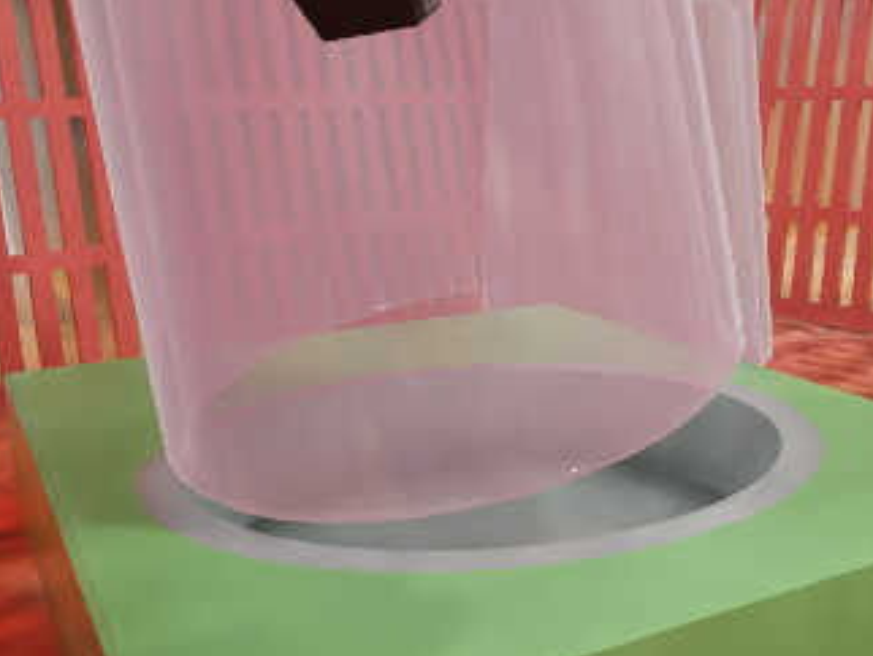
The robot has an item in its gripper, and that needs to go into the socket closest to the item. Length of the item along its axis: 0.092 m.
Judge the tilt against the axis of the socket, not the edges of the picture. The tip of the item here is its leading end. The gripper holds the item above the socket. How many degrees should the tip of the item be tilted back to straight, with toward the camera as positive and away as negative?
+9°
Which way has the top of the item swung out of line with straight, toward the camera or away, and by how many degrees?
Toward the camera, 9°
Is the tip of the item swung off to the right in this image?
Yes.
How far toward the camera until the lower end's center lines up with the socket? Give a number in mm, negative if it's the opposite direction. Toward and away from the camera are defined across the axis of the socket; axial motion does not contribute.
-2.7
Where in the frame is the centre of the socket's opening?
[491, 438]
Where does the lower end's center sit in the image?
[464, 379]
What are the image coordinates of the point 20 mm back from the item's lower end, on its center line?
[434, 211]
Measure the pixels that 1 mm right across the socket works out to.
8.5
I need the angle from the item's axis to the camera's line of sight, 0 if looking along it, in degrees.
66°
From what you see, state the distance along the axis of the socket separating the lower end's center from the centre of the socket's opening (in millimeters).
8.0 mm
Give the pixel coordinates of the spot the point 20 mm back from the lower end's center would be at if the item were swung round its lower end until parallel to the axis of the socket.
[459, 203]
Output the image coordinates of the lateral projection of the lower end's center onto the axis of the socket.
[489, 372]
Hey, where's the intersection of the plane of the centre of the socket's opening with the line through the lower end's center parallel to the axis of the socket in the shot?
[466, 446]
